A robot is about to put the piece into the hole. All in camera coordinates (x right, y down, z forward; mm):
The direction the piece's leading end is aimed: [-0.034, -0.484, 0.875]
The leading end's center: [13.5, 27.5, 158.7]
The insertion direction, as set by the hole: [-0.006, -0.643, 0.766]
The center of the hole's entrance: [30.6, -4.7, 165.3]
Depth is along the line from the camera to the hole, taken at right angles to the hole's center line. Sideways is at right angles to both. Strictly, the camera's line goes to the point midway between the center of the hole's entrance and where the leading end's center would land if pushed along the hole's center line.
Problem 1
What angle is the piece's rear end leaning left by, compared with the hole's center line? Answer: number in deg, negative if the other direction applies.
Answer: -3.8
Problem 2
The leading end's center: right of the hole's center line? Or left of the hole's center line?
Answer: Left
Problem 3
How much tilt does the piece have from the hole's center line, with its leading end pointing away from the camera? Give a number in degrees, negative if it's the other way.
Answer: 10.6
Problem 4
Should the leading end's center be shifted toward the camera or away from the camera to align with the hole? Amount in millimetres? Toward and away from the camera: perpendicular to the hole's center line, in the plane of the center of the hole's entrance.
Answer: 16.6 mm toward
